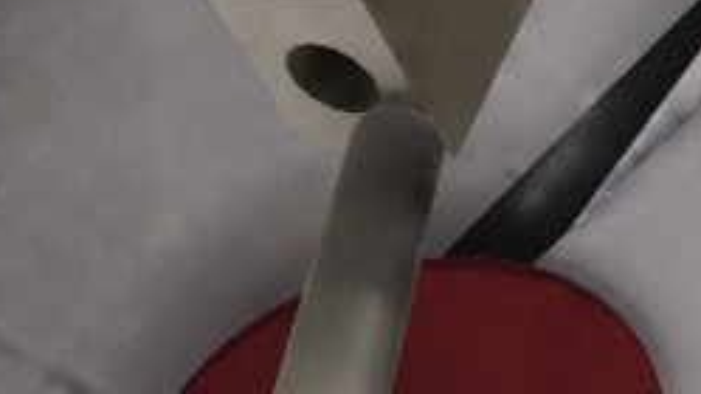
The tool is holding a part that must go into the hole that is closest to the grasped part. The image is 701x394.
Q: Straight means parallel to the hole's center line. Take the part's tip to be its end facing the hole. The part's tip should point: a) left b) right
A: b
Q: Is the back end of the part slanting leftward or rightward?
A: It slants rightward.
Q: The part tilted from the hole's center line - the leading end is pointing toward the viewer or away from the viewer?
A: Away
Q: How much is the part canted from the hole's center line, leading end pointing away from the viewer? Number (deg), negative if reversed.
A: 15
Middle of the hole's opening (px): [332, 78]
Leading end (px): [399, 138]
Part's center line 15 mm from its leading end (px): [367, 261]
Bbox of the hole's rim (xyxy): [285, 42, 379, 113]
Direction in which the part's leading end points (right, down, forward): [0.13, -0.57, 0.81]
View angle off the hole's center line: 59°
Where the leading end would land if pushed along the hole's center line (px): [410, 117]
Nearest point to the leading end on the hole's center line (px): [320, 99]
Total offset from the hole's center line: 8.3 mm
